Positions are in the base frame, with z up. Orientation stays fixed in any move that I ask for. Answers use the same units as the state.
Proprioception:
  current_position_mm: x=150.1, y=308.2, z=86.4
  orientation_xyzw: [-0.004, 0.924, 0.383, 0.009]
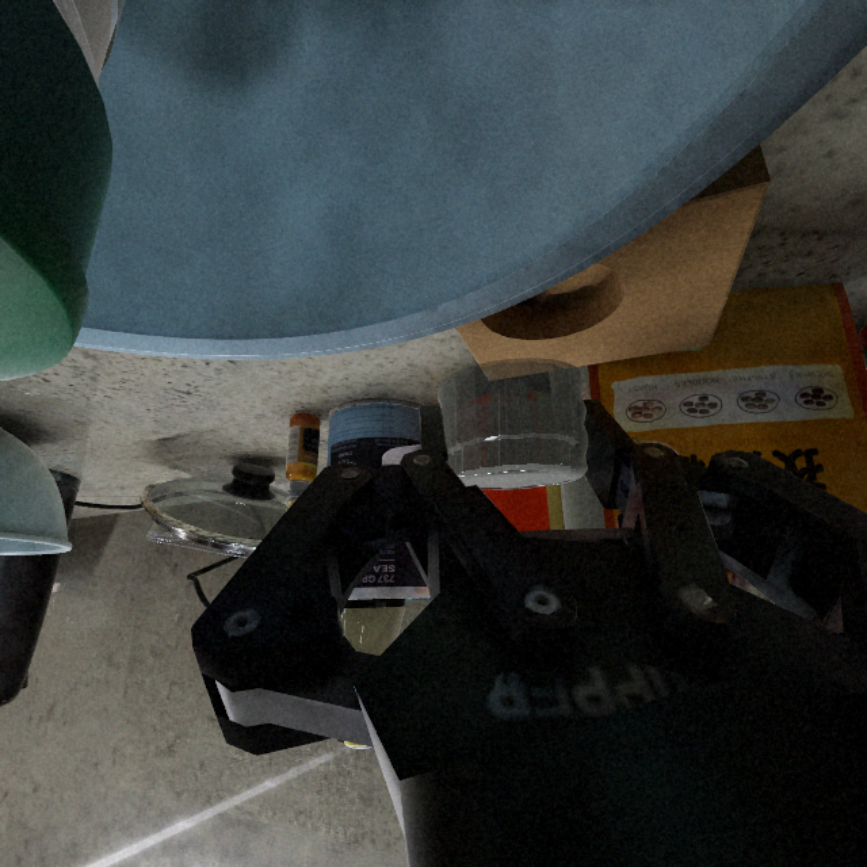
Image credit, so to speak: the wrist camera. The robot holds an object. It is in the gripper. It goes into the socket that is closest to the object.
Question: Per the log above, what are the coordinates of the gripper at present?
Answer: x=150.1, y=308.2, z=86.4
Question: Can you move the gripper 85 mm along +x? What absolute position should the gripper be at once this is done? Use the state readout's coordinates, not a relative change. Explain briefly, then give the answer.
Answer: Now at x=150.1, y=308.2, z=86.4
Move by x=85.0, y=0.0, z=0.0
x: 150.1 + 85.0 = 235.1
y: 308.2 + 0.0 = 308.2
z: 86.4 + 0.0 = 86.4
Final answer: x=235.1, y=308.2, z=86.4
